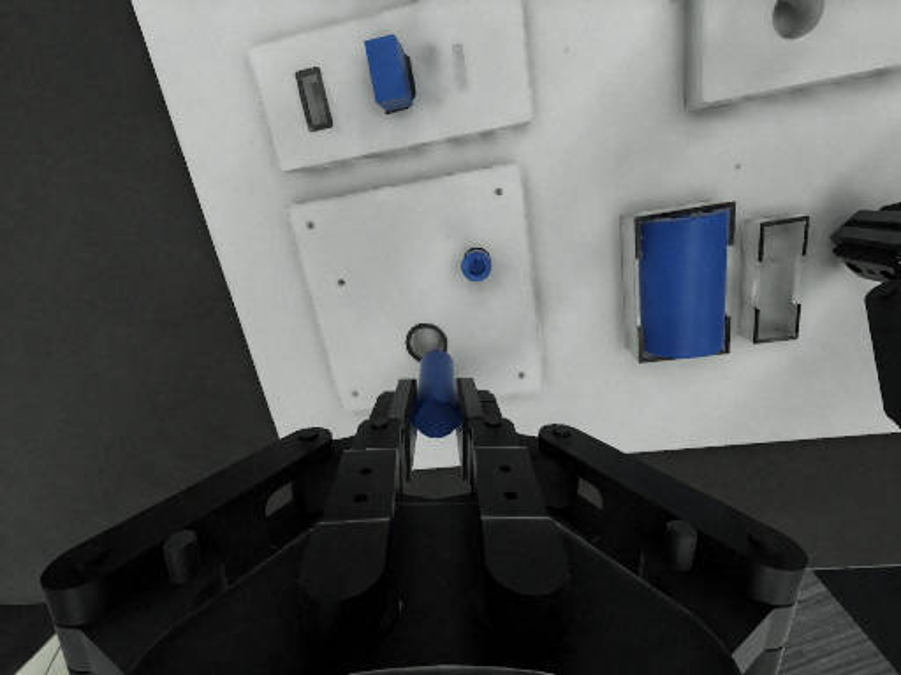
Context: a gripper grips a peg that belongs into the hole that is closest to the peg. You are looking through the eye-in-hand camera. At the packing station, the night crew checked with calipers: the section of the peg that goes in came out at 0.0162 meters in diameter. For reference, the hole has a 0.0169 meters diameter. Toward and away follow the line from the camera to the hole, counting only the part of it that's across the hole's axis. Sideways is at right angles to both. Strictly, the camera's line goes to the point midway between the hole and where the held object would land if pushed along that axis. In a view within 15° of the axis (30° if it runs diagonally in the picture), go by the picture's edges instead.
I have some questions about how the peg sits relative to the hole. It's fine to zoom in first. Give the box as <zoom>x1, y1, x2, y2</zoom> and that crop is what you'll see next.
<zoom>280, 300, 460, 480</zoom>
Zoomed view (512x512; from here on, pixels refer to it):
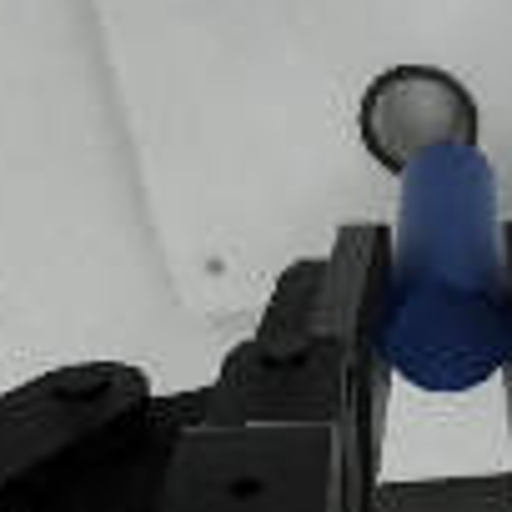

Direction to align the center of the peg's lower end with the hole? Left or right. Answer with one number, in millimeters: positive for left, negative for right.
9

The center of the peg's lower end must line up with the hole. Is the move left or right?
Left

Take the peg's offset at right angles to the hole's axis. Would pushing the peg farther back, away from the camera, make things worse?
Yes

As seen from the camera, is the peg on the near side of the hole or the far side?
far

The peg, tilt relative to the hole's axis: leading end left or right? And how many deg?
Left, 7 degrees

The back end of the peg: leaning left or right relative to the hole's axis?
Right

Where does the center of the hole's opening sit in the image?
[419, 123]

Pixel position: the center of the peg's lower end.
[448, 184]

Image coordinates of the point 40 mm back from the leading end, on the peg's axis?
[446, 301]

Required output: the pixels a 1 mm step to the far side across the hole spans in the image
5.2

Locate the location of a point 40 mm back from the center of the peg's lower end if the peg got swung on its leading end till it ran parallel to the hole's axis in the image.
[407, 297]

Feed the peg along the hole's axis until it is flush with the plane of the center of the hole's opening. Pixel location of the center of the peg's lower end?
[460, 151]
